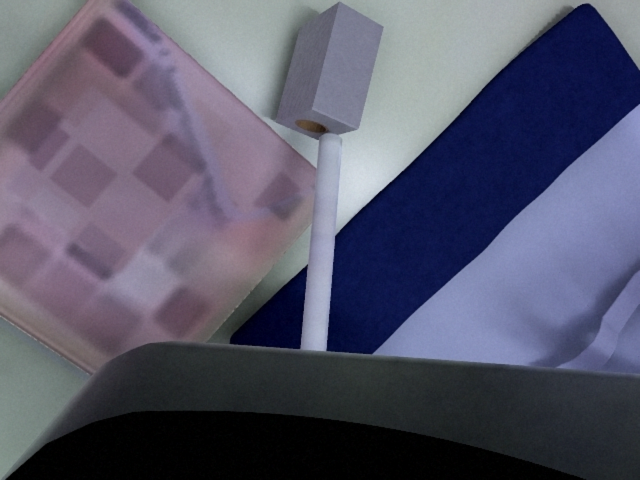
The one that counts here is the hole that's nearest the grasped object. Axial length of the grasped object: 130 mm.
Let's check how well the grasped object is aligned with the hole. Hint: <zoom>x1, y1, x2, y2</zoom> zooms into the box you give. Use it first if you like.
<zoom>250, 110, 380, 240</zoom>
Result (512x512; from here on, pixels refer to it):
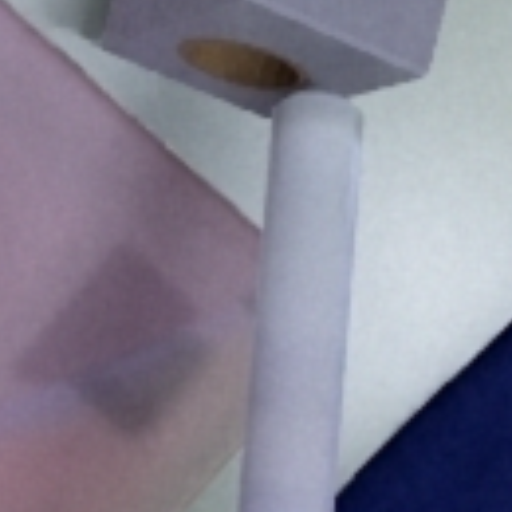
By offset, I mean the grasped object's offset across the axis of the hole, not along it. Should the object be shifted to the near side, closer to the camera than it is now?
No
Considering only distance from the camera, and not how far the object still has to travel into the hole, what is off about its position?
It is too close to the camera
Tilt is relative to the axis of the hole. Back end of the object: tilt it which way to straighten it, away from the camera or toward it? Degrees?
Away from the camera, 8.7°
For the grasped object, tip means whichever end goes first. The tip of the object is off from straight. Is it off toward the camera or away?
away
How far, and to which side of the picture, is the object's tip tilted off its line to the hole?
8.3° to the left
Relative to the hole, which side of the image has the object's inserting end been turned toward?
Left
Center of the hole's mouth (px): (243, 65)
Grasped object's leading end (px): (319, 102)
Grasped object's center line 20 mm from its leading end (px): (299, 340)
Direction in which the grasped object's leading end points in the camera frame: [0.08, -0.96, 0.25]
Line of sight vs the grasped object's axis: 64.9°
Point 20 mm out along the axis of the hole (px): (184, 299)
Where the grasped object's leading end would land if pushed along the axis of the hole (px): (327, 69)
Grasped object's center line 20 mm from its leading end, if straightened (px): (259, 343)
